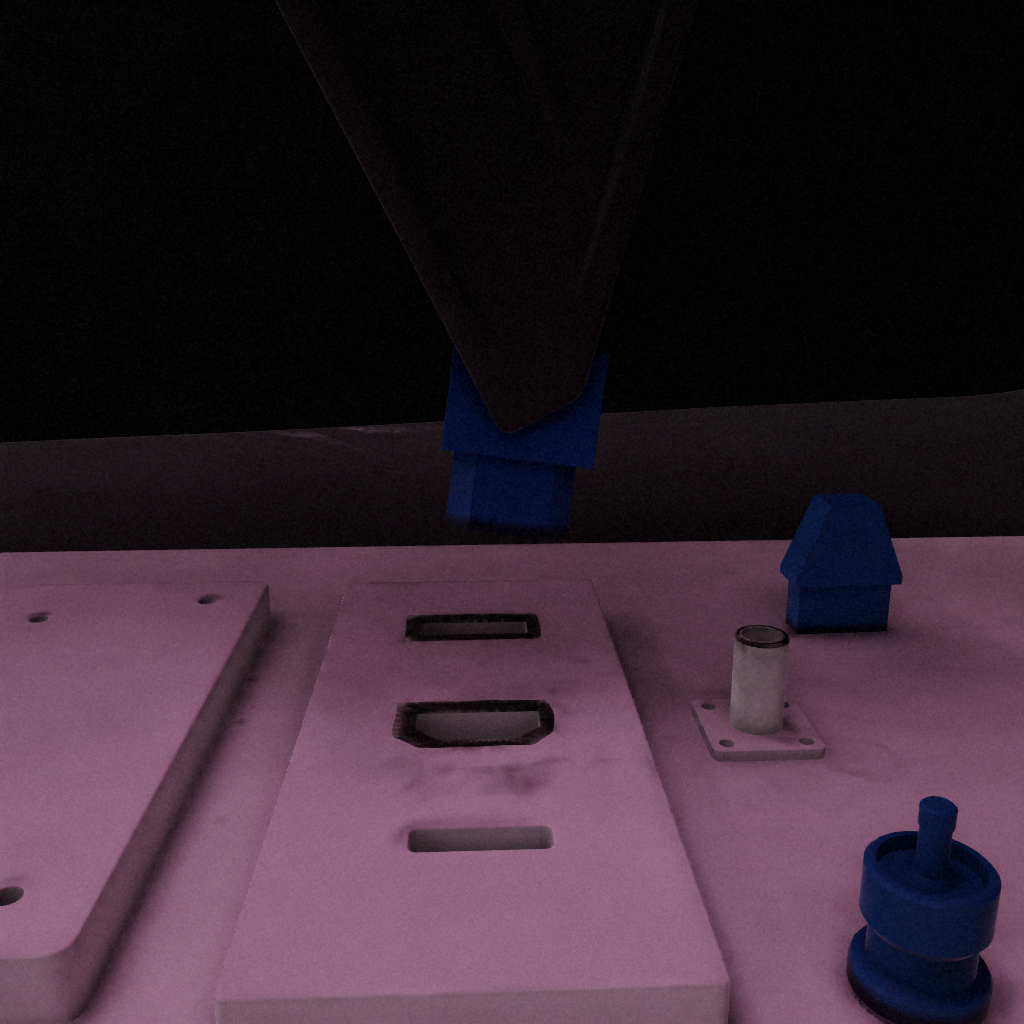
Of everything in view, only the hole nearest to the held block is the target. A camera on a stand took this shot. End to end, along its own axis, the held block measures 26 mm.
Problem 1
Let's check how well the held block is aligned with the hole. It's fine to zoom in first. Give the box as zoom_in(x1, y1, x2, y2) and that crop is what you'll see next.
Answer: zoom_in(260, 450, 710, 900)
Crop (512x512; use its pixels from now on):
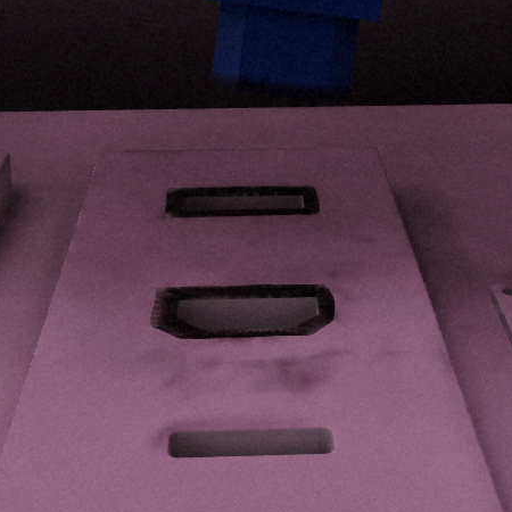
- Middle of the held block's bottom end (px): (279, 89)
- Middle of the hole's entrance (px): (247, 310)
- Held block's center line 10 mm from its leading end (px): (289, 11)
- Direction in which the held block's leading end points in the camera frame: [-0.13, 0.98, 0.15]
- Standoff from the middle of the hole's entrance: 28 mm
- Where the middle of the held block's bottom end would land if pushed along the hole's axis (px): (280, 288)
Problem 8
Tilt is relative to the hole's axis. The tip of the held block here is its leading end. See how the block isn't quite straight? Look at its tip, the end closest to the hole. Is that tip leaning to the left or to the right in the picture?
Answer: Left
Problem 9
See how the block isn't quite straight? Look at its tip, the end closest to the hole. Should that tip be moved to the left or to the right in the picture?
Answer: Right
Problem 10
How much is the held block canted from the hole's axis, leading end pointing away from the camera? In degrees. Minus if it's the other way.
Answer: -7
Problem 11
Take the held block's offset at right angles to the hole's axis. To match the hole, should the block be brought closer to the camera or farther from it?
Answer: Closer
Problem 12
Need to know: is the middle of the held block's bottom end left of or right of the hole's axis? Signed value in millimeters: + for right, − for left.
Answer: +4
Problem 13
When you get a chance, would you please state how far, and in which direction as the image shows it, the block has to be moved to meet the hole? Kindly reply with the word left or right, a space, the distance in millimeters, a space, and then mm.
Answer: left 4 mm
